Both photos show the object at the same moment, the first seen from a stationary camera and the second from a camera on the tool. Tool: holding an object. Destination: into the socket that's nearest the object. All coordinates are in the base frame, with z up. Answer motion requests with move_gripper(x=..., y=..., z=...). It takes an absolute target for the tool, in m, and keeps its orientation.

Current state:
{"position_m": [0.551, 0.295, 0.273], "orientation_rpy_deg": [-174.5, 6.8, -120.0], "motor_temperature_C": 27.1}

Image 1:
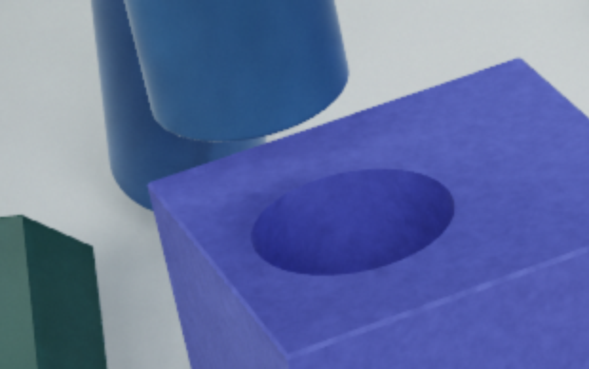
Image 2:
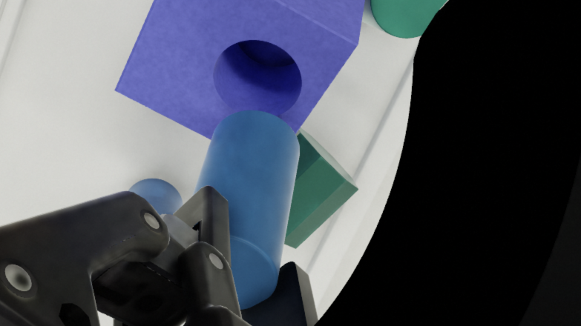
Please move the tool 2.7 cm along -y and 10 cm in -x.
move_gripper(x=0.451, y=0.268, z=0.273)

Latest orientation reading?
[-174.5, 6.8, -120.0]
